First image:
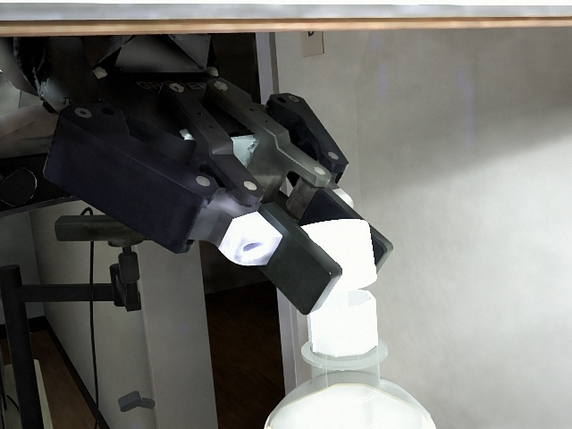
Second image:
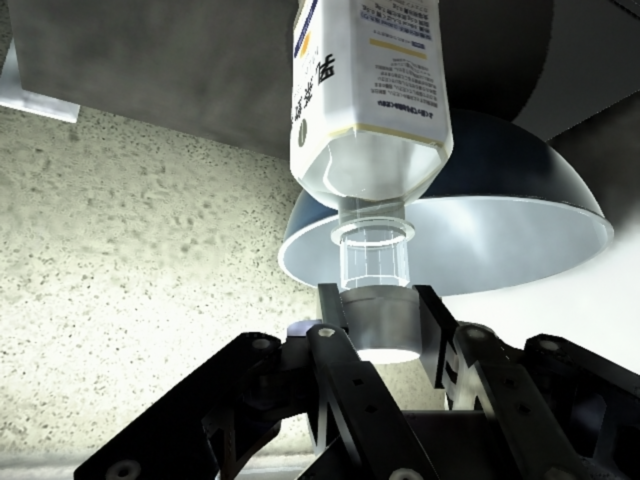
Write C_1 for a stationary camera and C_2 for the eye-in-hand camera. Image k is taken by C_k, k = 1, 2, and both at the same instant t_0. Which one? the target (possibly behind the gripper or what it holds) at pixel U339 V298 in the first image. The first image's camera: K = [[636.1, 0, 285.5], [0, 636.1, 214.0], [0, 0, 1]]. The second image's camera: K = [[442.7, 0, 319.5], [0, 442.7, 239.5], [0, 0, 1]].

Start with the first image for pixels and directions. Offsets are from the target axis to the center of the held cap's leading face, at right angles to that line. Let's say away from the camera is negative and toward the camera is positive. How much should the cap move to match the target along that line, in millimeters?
+1.1 mm
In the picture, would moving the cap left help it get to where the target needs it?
No
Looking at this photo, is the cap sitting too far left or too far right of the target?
It's sitting too far left.
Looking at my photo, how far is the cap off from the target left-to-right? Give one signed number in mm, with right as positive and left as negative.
-1.5 mm
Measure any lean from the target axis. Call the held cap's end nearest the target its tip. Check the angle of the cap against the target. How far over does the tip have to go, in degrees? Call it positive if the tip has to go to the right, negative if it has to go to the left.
-4°
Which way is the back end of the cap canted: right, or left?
It's canted left.
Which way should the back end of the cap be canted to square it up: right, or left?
It should be canted right.
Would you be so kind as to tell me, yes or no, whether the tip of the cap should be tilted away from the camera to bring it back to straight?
Yes
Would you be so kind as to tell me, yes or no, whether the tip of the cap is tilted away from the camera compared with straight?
No
